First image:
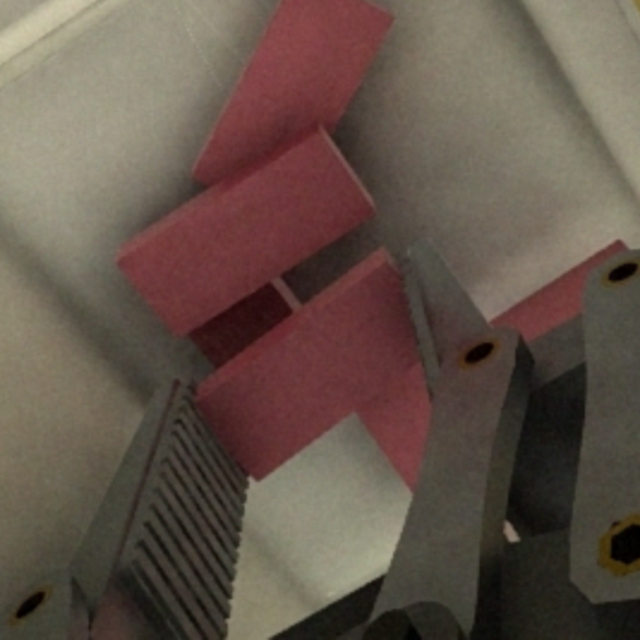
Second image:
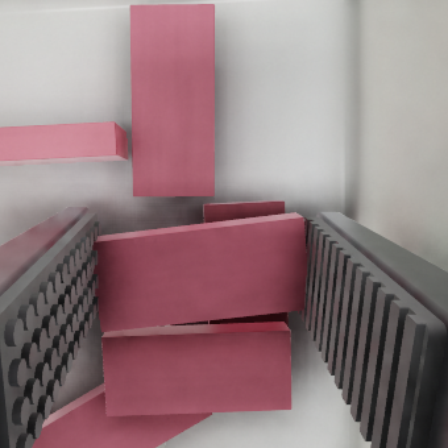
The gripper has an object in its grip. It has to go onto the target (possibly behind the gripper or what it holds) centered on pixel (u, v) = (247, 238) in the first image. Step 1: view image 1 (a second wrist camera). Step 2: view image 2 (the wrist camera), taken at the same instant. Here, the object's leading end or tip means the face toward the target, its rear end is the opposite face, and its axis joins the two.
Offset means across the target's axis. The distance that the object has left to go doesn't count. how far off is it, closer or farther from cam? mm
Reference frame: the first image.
farther, 23.5 mm
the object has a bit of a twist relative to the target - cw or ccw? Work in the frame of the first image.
ccw
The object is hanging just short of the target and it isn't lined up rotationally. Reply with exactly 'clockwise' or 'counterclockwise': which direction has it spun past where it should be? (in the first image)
counterclockwise
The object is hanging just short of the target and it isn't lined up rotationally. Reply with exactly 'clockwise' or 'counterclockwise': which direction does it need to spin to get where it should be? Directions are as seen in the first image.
clockwise
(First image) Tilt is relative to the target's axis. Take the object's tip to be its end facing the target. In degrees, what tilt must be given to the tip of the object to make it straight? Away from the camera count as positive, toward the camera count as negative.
-4.3°
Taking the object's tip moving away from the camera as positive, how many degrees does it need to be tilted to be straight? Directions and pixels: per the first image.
-4.3°
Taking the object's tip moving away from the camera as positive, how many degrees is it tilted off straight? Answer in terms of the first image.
4.3°
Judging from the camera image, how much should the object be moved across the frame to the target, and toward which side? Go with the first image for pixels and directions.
12.3 mm toward the left
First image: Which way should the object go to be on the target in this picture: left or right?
left
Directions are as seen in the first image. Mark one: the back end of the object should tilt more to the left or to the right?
right
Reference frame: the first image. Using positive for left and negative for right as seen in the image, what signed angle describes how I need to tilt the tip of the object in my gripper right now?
1.9°
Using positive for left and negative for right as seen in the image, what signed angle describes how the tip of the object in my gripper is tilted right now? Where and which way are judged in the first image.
-1.9°
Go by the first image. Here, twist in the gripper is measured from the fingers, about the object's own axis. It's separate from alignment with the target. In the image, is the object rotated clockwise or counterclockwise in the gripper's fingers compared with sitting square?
counterclockwise
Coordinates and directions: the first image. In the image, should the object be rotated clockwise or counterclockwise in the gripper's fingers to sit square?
clockwise
